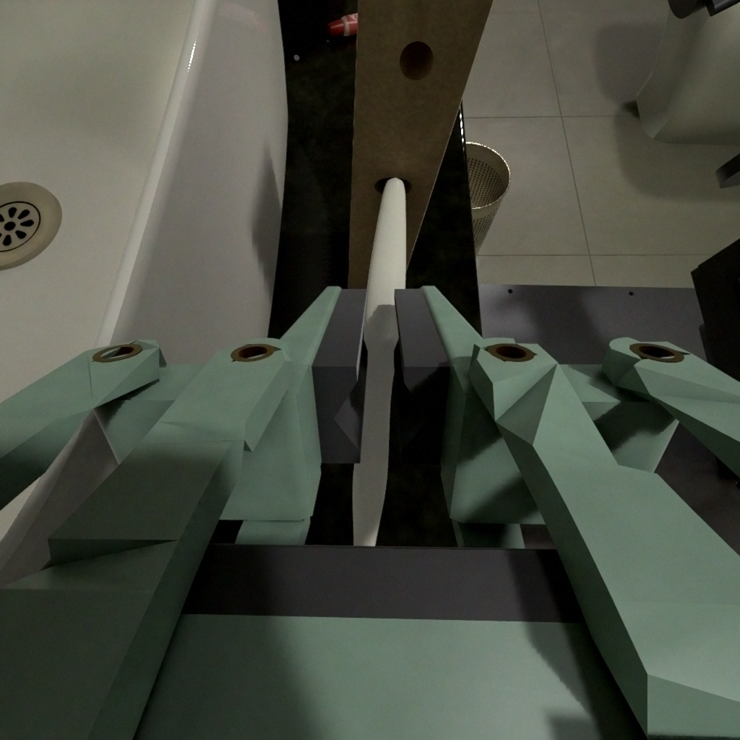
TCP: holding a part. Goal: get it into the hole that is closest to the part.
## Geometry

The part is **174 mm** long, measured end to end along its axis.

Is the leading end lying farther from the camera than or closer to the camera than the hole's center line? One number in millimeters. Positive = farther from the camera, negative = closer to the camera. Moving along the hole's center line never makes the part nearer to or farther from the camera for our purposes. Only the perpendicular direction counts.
-6

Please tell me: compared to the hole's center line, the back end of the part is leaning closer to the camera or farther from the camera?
Farther

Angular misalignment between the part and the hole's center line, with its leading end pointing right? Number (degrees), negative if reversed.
0

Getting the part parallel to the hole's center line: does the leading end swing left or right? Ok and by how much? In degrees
0°
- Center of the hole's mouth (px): (393, 187)
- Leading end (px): (395, 178)
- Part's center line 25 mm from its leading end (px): (389, 242)
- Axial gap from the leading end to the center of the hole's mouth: 2 mm
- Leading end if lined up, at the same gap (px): (392, 191)
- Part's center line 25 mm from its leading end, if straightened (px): (390, 238)
